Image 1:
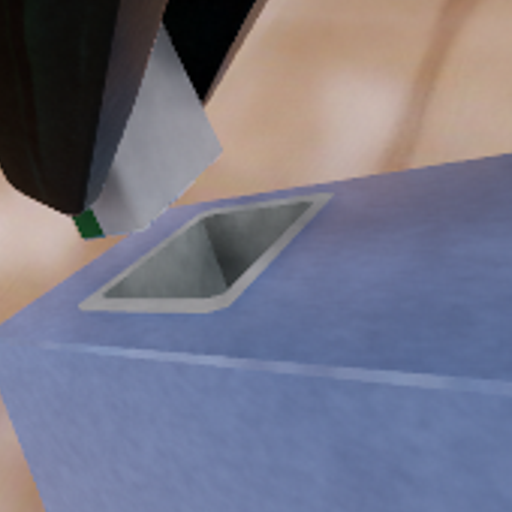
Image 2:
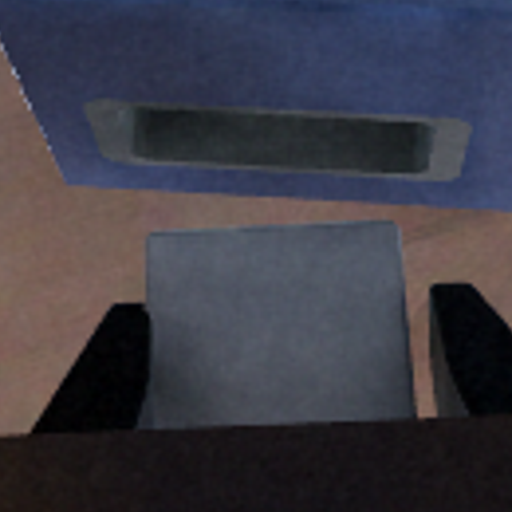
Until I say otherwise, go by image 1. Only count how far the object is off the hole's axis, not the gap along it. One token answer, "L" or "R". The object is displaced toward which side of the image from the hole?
L
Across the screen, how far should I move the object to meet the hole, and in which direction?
4.2 mm to the right
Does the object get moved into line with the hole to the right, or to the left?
right
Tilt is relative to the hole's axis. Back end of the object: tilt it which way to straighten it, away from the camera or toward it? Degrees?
Away from the camera, 5°
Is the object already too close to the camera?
No
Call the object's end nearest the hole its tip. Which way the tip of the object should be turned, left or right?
It should be turned to the left.
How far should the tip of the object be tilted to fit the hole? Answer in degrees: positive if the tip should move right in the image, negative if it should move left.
-5°
